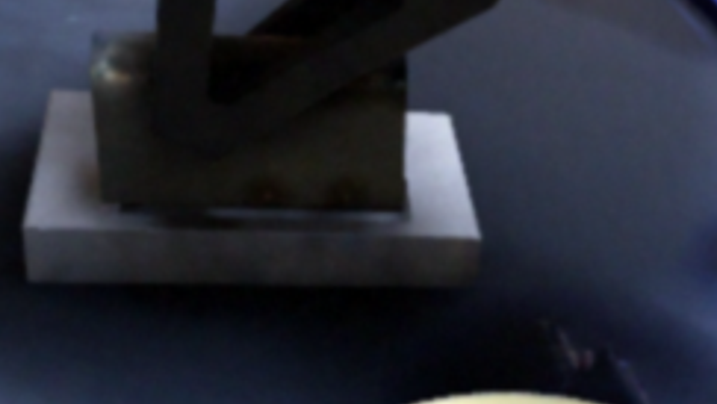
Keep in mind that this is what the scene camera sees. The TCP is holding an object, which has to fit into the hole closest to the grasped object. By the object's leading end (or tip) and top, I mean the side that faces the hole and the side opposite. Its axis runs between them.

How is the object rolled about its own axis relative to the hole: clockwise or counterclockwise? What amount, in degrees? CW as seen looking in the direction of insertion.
0 degrees
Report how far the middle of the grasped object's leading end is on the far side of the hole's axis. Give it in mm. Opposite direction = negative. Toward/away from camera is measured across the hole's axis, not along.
-1.7
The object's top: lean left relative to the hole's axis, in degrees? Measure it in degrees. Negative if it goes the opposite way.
2
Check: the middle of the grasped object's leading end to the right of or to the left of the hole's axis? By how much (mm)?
1.7 mm left
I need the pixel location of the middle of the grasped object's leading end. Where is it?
(259, 185)
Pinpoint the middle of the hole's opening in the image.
(267, 194)
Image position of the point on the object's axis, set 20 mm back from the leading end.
(257, 105)
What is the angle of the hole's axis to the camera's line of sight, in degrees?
59
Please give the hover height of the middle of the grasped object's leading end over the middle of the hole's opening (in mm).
3.2
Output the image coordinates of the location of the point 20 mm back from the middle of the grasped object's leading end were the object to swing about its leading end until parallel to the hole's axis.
(260, 108)
